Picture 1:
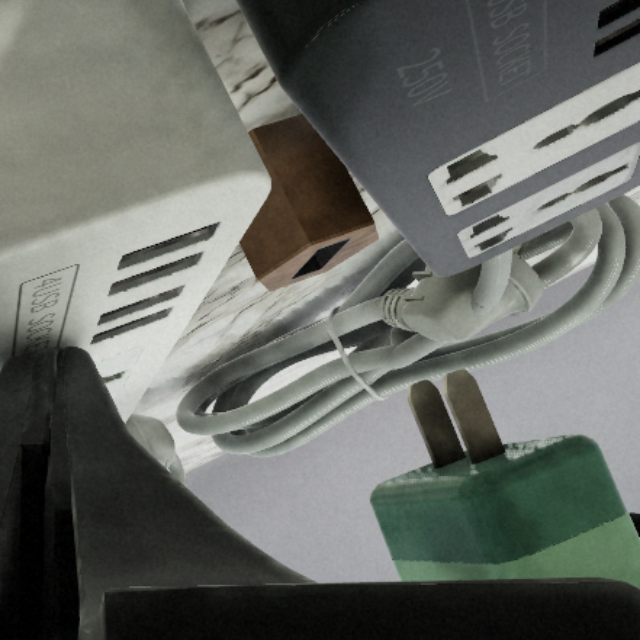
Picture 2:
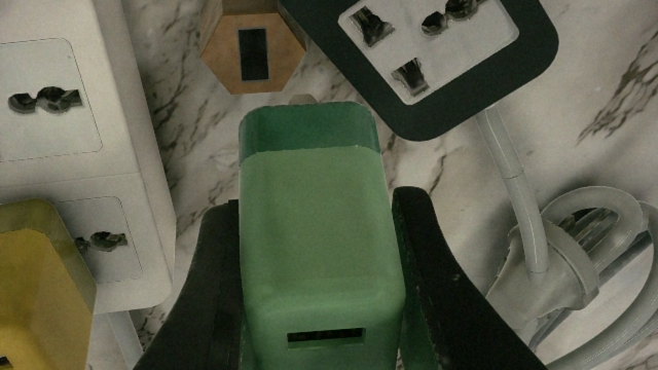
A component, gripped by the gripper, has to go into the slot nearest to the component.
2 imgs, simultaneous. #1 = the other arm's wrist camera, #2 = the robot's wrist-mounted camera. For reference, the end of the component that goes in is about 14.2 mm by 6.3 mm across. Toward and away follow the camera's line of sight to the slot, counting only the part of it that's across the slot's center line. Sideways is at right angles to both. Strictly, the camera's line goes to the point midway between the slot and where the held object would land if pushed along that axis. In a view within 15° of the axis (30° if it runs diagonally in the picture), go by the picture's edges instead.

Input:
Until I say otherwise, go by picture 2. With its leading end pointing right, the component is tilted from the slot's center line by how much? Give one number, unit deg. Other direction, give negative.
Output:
2
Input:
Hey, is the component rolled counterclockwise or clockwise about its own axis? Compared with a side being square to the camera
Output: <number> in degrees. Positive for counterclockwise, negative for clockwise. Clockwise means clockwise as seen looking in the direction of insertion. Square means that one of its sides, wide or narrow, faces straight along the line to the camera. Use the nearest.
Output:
-2
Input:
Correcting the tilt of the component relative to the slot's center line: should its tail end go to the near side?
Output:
yes
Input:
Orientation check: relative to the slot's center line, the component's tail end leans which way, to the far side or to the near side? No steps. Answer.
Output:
far side
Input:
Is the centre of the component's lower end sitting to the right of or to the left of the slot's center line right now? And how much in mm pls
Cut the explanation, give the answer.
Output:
right, 9.9 mm
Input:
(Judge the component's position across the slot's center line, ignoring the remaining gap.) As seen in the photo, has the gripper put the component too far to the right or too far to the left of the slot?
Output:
It has put it too far to the right.
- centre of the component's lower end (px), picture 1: (435, 376)
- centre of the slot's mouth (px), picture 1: (319, 259)
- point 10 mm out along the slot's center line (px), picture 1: (343, 306)
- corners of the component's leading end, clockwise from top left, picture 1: (403, 386), (427, 378), (468, 366), (443, 375)
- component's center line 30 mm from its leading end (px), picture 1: (500, 536)
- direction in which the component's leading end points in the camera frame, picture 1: [-0.33, -0.93, 0.16]
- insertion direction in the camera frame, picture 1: [-0.38, -0.88, 0.28]
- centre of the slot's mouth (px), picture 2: (253, 55)
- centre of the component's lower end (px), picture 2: (302, 117)
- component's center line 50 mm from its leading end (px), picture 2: (320, 306)
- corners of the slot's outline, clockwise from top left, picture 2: (237, 30), (265, 28), (268, 79), (241, 81)
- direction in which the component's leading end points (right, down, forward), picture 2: [-0.09, -0.75, 0.66]
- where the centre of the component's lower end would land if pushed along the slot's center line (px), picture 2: (293, 51)
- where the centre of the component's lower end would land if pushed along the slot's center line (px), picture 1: (365, 243)
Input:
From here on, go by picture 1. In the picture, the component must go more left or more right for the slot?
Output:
More left
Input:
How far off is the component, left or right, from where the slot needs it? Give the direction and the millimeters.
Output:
8.8 mm right
